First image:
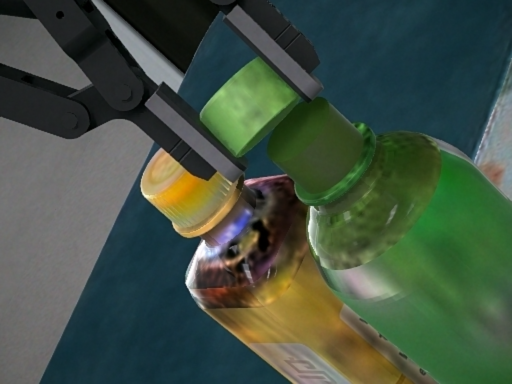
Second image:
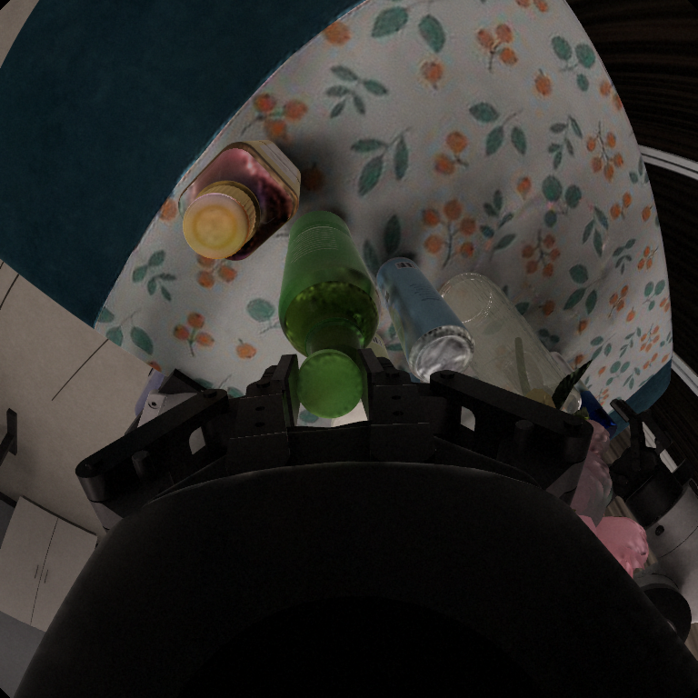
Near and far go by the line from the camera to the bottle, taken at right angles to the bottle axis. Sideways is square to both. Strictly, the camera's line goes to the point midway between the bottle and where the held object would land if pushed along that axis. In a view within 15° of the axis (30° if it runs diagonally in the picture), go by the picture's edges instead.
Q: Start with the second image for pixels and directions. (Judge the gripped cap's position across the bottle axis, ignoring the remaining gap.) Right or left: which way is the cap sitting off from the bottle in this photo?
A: left

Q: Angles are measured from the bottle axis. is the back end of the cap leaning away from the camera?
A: no

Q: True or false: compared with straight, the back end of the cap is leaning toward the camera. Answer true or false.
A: true

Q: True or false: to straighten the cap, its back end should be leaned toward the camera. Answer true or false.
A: false
